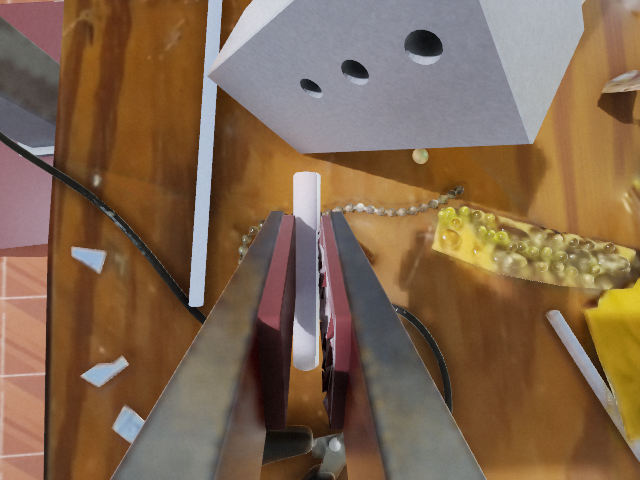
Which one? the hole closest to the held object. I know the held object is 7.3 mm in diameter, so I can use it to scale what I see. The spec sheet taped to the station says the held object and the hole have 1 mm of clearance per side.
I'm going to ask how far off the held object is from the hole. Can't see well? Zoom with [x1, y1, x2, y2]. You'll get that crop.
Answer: [160, 0, 480, 320]
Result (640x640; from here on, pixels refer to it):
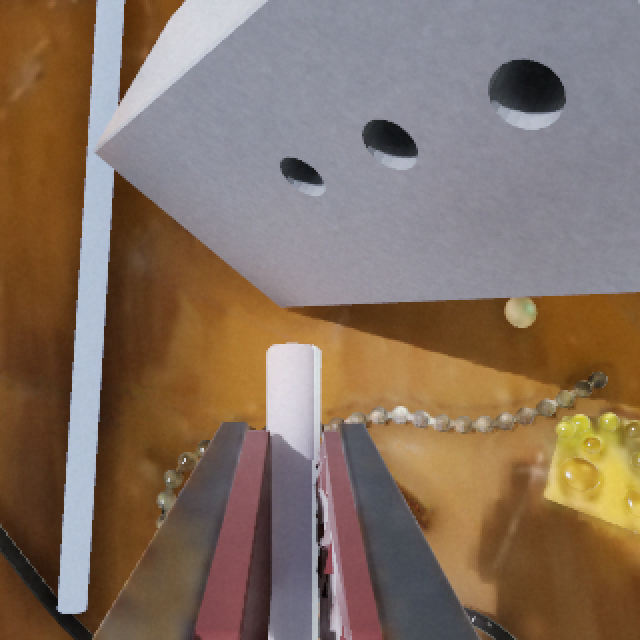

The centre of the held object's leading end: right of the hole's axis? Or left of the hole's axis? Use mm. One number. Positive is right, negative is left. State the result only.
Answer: 1.4

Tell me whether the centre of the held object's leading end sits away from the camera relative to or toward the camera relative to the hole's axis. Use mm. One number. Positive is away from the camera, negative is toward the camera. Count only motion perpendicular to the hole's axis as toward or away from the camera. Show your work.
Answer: Leading end at (294, 347), hole at (389, 145)
Gap along the axis ≈ 35.1 mm
Pushed straight in, it lands at (407, 132)
Its miss has a component of 20.5 px toward the camera
Scale that way ≈ 4.68 px/mm
Offset = 20.5 / 4.68 = 4.4 mm
Answer: -4.4

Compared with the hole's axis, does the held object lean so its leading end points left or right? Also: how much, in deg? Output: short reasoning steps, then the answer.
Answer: Leading end at (294, 347)
30 mm back along its center line: (292, 566)
If it were straight, that would be at (189, 545)
The difference has a component of 102.8 px right
At about 7.38 px/mm, that's 102.8 / 7.38 = 13.9 mm
Its rear end leans asin(13.9 / 30) = 28° that way, so its leading end points left
Answer: Left, 28 degrees

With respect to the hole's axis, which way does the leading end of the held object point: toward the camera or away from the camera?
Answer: Toward

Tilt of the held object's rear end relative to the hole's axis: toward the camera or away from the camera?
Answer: Away

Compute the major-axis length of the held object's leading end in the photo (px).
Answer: 54 px

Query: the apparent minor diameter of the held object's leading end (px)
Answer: 9 px

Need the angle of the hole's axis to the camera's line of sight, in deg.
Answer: 55 degrees

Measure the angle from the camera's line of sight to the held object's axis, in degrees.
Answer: 80 degrees
